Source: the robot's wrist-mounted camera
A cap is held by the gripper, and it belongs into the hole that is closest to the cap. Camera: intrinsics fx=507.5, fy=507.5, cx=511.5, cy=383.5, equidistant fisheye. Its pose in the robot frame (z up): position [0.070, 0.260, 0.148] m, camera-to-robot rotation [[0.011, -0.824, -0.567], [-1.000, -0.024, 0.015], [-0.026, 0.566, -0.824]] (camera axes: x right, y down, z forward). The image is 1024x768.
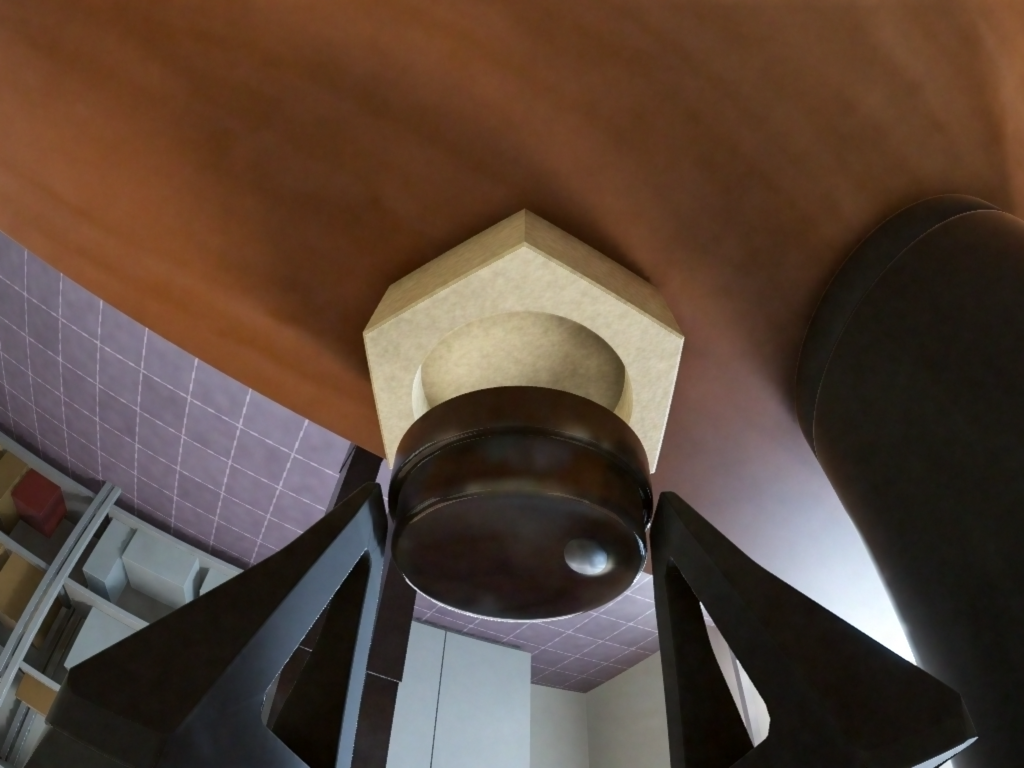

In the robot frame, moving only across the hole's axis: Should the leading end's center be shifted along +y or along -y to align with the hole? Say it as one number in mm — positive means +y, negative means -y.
0.0
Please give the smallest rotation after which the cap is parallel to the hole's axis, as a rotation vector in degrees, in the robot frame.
[1, 3, 0]
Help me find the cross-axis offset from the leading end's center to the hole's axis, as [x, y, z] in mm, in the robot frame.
[0.2, 0.0, 0.0]
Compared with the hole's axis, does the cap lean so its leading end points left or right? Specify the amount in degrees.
right, 1°
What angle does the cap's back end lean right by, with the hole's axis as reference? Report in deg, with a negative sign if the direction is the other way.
-1
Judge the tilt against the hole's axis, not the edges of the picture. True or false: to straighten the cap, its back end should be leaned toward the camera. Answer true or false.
true
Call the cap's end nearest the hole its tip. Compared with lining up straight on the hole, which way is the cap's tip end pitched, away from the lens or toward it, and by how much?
Toward the lens, 3°
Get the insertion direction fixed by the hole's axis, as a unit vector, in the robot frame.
[0.00, 0.00, -1.00]
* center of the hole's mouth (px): x=522, y=410
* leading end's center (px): x=521, y=486
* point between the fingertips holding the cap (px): x=519, y=510
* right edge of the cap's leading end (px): x=647, y=487
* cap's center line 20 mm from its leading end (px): x=518, y=556
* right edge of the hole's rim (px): x=632, y=412
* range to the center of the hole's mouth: 14.6 cm
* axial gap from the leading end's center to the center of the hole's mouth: 29.9 mm
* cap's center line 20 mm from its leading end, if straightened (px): x=519, y=553
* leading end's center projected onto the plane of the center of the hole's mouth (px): x=522, y=411
